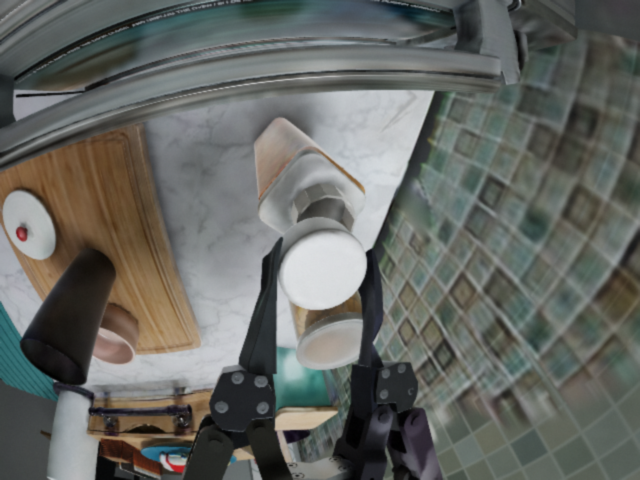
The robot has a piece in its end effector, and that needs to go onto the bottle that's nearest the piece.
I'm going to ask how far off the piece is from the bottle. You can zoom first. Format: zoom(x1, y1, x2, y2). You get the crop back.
zoom(180, 150, 380, 350)
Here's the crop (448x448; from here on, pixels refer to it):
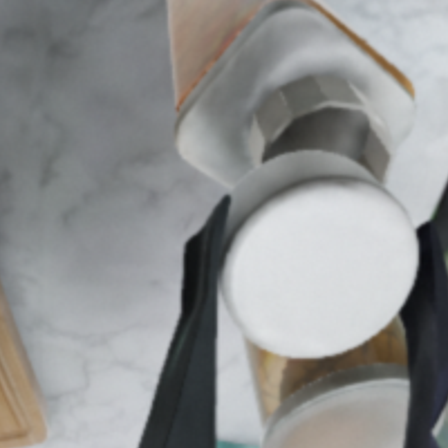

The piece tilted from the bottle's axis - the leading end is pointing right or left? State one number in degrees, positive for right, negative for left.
-5

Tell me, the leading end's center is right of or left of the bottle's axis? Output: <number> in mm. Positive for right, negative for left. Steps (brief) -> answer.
Leading end at (302, 237), bottle at (328, 165)
Gap along the axis ≈ 23.1 mm
Pushed straight on, it lands at (282, 183)
Its miss has a component of 49.9 px left
Scale that way ≈ 3.86 px/mm
Offset = 49.9 / 3.86 = 12.9 mm
=> -12.9

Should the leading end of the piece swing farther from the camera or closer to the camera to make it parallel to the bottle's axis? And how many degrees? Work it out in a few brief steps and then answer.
If it were straight, the piece would be seen about 40° from end-on
It's seen about 29° from end-on
Its rear end leans 40 - 29 = 11° closer to the camera, so its leading end points farther from the camera
=> closer, 11°

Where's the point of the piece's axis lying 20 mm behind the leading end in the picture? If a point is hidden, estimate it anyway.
(325, 279)

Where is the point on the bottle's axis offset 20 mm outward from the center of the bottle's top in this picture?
(350, 209)

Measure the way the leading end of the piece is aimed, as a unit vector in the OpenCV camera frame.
[-0.26, -0.37, 0.89]

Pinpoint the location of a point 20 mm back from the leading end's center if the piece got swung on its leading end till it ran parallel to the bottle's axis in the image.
(324, 295)
